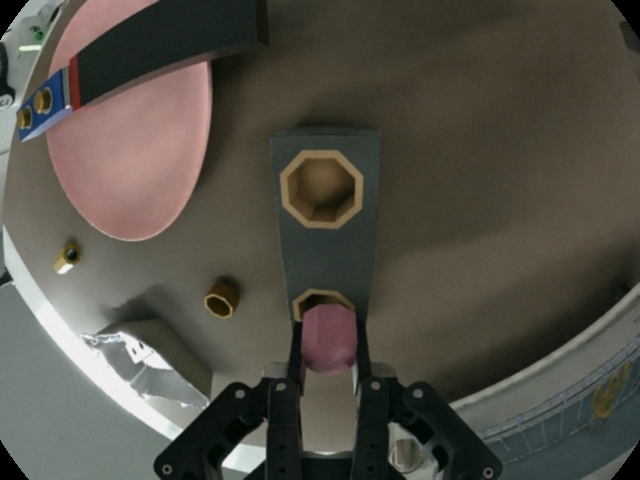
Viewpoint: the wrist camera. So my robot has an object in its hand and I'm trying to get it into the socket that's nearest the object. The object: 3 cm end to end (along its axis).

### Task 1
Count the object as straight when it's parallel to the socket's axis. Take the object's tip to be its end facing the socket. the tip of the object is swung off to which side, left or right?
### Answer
left

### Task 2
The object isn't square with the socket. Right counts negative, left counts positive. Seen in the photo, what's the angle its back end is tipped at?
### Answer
-8°

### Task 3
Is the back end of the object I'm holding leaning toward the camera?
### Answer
No.

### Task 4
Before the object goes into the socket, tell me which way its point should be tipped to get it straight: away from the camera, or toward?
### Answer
Away

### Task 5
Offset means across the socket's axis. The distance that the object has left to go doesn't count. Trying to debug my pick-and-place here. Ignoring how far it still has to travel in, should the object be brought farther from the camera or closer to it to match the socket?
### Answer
Farther

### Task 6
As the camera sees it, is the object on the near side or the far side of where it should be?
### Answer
the near side

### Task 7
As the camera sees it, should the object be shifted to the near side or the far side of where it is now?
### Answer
the far side

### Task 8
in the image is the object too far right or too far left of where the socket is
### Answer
too far right

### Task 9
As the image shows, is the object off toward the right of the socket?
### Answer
Yes

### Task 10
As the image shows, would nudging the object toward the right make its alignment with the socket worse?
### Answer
Yes
